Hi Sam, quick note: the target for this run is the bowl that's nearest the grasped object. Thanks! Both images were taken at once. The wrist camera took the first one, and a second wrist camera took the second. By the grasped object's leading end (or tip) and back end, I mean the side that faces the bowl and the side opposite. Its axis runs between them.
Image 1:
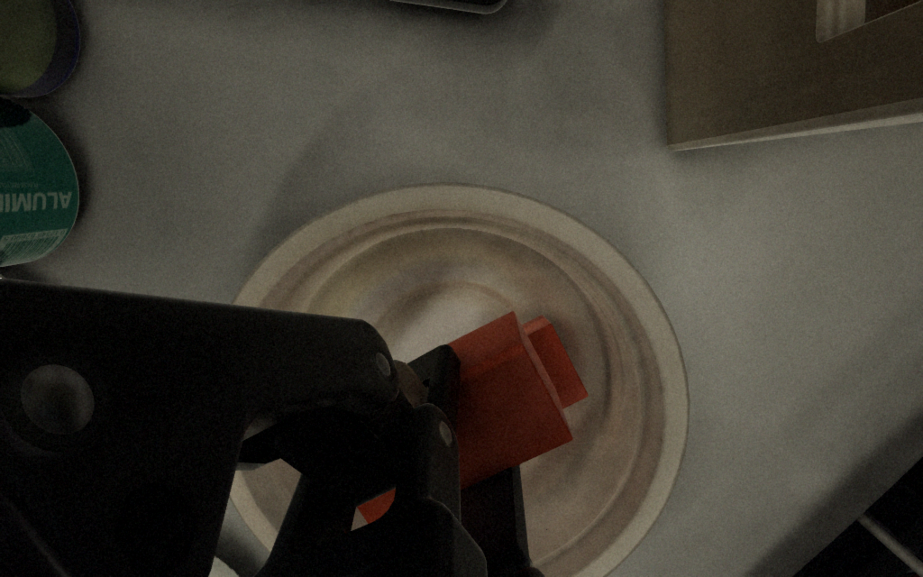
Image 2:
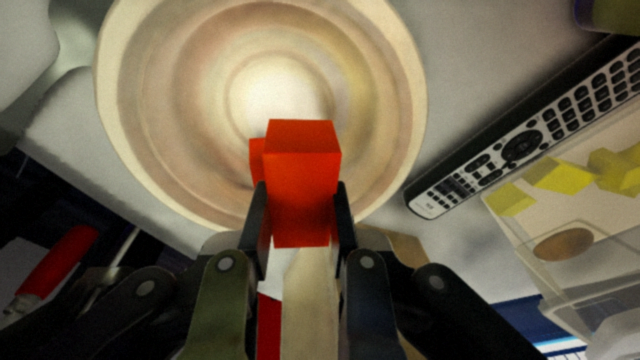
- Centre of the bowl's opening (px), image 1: (443, 428)
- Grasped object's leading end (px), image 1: (449, 392)
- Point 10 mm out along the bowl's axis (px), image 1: (441, 445)
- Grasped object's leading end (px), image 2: (301, 170)
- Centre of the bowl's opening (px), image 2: (280, 155)
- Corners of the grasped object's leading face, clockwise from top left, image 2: (268, 118), (332, 119), (323, 207), (277, 208)
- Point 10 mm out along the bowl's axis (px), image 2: (279, 167)
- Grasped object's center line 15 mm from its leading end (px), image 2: (301, 188)
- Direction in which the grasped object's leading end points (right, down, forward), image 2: [-0.09, -0.64, 0.77]
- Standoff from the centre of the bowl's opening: 2.0 mm
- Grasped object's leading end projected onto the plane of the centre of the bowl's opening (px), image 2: (300, 168)
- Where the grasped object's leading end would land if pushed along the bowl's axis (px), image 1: (450, 389)
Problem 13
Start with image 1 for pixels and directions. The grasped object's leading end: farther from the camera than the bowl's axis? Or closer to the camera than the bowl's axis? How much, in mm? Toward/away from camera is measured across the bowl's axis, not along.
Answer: 13.6 mm closer
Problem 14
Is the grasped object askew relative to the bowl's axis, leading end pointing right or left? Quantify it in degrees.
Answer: 0°
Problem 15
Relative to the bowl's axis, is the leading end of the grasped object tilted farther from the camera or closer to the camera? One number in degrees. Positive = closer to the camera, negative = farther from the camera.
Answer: 1
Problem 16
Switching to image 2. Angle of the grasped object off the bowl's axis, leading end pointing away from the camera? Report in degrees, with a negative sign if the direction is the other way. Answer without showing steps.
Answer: 1
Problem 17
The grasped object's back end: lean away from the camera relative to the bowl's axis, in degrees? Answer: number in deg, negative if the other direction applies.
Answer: -1
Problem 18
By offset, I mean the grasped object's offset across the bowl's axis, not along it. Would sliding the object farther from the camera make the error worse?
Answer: Yes
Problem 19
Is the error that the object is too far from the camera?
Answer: Yes
